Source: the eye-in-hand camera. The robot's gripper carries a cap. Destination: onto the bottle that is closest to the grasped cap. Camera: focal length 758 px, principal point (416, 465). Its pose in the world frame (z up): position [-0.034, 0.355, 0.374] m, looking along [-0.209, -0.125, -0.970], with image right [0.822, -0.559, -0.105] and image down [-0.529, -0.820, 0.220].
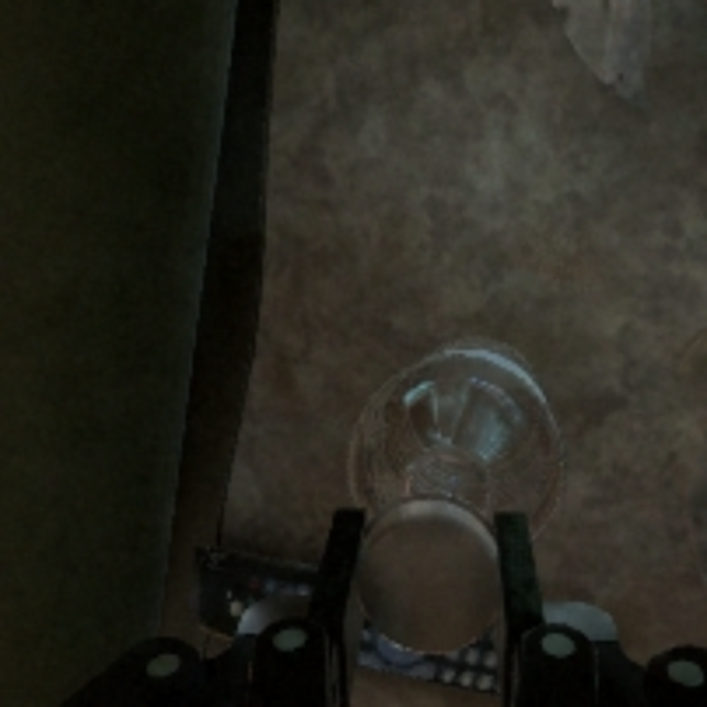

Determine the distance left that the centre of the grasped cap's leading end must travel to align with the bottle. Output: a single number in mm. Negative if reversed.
-0.1

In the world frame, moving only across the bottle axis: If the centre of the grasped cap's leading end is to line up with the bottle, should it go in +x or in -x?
+x

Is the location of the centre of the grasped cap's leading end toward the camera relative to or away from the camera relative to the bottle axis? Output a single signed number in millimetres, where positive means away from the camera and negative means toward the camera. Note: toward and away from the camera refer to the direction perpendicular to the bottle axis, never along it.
4.4

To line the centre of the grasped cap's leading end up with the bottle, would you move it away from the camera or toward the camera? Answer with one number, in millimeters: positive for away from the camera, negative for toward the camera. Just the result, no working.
-4.4

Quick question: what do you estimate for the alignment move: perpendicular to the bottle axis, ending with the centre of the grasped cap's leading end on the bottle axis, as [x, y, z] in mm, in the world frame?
[3.2, 2.9, 0.0]

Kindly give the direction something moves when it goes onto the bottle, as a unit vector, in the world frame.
[0.00, 0.00, -1.00]

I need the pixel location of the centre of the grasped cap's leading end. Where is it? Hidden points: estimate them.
(430, 561)

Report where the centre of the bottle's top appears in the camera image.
(445, 502)

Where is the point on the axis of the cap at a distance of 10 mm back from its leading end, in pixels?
(426, 578)

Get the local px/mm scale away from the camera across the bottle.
3.9

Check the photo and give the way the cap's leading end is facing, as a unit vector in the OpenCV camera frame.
[0.10, -0.20, 0.97]

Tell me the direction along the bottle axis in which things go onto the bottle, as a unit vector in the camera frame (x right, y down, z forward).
[0.10, -0.22, 0.97]

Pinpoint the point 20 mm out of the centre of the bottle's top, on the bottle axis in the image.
(439, 526)

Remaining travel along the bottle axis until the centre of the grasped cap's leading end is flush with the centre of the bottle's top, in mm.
Can't tell exactly from this far: roughly 16 to 35 mm. A closer look would help.

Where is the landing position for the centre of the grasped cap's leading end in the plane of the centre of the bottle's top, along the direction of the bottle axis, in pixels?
(441, 518)
